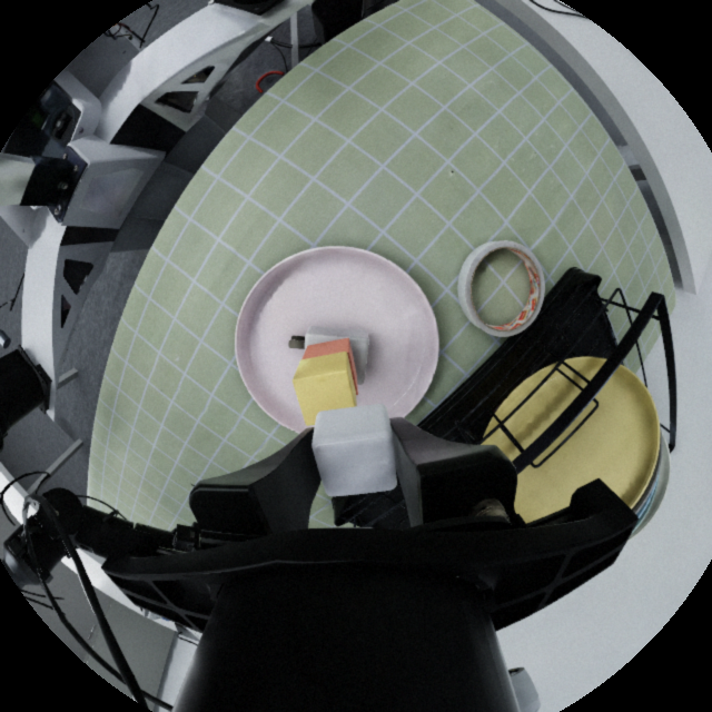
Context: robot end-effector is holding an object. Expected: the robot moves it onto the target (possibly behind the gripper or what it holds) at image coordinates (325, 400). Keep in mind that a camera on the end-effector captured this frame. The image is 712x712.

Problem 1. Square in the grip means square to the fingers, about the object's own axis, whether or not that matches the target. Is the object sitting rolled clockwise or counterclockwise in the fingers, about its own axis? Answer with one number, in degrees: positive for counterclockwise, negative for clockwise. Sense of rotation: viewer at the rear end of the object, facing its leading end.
-1
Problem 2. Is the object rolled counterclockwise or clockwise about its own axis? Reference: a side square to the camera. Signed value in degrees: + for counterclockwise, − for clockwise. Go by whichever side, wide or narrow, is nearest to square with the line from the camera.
6
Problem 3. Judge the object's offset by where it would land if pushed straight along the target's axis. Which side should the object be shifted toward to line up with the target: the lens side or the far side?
the far side
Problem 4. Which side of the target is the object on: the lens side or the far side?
the lens side
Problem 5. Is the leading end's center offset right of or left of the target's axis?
right
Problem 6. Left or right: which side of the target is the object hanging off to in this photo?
right
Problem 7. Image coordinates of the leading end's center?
(355, 433)
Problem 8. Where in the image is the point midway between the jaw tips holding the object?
(355, 442)
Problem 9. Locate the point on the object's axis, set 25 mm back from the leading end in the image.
(356, 468)
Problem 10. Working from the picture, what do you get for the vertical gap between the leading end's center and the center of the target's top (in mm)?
35.0 mm
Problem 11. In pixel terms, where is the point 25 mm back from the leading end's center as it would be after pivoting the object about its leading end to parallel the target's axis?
(357, 467)
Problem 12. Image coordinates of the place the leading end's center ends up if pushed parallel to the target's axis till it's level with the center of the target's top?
(353, 399)
